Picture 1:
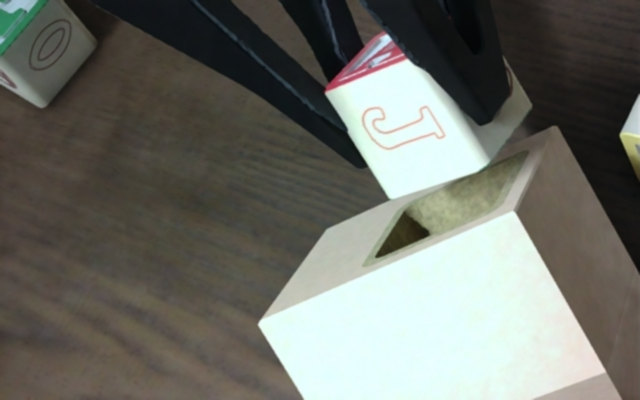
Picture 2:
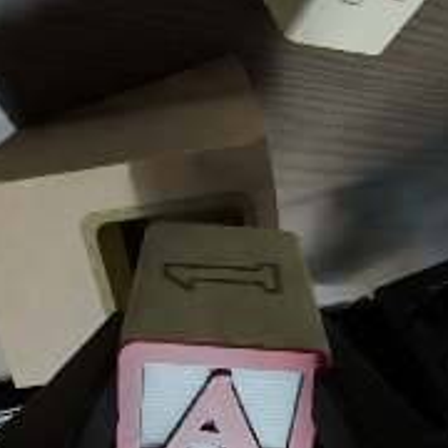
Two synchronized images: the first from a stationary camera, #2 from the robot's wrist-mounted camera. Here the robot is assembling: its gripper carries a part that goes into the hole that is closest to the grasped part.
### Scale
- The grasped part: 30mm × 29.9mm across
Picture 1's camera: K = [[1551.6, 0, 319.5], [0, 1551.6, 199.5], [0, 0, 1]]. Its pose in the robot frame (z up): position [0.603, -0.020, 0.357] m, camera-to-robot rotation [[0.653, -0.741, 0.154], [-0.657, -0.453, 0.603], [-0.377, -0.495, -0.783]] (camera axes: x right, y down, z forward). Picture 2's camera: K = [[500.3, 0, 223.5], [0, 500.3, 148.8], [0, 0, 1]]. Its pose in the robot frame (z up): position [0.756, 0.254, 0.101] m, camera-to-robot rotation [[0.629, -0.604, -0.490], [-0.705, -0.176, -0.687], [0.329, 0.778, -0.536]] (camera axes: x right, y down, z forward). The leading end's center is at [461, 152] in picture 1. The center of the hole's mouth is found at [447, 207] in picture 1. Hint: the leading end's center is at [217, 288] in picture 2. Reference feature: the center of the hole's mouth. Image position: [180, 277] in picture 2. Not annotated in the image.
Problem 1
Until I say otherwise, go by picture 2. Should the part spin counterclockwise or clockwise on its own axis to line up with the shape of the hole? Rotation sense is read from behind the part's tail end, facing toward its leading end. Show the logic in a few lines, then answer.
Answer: Across its leading end, its midline runs from [143, 282] to [290, 293]
Matched to the hole, that would run from [144, 298] to [291, 277]
So it's rolled about 15° clockwise
=> Counterclockwise
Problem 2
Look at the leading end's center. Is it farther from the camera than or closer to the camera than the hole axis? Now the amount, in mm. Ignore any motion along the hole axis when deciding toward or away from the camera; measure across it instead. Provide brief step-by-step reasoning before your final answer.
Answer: Picture 2: leading end at [217, 288], hole at [180, 277]
Picture 1: leading end at [461, 152], hole at [447, 207]
Let g be the gap along the axis, d the offset away from picture 2's camera, and s the offset to the right in picture 2
s ≈ 7.9 mm
In picture 2 it looks 1.1 mm out along the axis: 0.56 g + 0.83 d - 0.05 s = 1.1
In picture 1 it looks 9.3 mm out along the axis: 0.97 g - 0.2 d - 0.15 s = 9.3
Solving: g = 9.8 mm, d = -4.8 mm
=> Closer, 4.8 mm
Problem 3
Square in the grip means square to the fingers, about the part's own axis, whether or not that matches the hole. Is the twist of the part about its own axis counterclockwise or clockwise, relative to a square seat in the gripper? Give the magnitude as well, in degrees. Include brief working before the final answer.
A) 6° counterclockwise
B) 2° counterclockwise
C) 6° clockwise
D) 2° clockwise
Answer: Across its leading end, its midline runs from [143, 282] to [290, 293]
Square in the fingers, that would run from [143, 288] to [291, 287]
So it's rolled about 6° clockwise
=> C
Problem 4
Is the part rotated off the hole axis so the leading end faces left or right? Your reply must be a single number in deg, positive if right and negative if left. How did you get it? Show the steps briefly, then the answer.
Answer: Leading end at [217, 288]
30 mm back along its center line: [217, 421]
If it were straight, that would be at [215, 410]
The difference has a component of 4.0 px right
At about 6.85 px/mm, that's 4.0 / 6.85 = 0.6 mm
Its tail end leans asin(0.6 / 30) = 1° that way, so its leading end points left
=> -1
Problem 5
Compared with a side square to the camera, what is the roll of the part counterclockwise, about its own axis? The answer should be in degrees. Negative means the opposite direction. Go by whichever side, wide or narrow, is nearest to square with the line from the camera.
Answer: -6
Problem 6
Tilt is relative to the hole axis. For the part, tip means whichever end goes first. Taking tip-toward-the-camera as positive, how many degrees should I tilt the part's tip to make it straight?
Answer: -4 degrees
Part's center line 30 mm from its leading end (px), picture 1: [395, 44]
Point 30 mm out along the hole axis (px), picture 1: [383, 98]
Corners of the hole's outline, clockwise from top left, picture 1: [406, 206], [519, 155], [492, 208], [371, 261]
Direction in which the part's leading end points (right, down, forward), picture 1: [0.52, 0.81, 0.27]
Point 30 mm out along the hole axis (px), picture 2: [166, 381]
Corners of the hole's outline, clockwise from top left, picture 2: [92, 224], [241, 201], [262, 327], [126, 346]
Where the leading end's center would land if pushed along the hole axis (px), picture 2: [217, 261]
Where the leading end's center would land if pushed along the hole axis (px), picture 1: [481, 188]
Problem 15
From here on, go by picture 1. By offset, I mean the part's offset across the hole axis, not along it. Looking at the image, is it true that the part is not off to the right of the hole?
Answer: No
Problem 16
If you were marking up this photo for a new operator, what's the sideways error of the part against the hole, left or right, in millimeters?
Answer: Right, 9.3 mm
